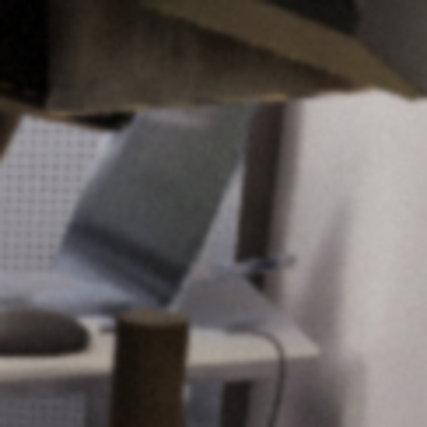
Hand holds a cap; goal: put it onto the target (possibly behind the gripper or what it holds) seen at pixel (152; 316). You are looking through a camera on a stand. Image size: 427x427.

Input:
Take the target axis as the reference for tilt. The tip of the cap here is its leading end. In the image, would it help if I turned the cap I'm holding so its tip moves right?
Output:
No
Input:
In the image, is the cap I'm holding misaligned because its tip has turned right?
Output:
Yes
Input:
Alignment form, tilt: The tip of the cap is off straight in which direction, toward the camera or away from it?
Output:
The tip is off straight by 5° toward the camera.
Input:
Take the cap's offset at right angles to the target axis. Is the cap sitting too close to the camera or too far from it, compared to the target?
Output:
Too close
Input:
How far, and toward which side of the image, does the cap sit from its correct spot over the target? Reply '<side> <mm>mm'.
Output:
right 3mm
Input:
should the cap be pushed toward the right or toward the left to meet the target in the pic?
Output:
toward the left
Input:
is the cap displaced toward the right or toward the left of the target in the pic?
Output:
toward the right
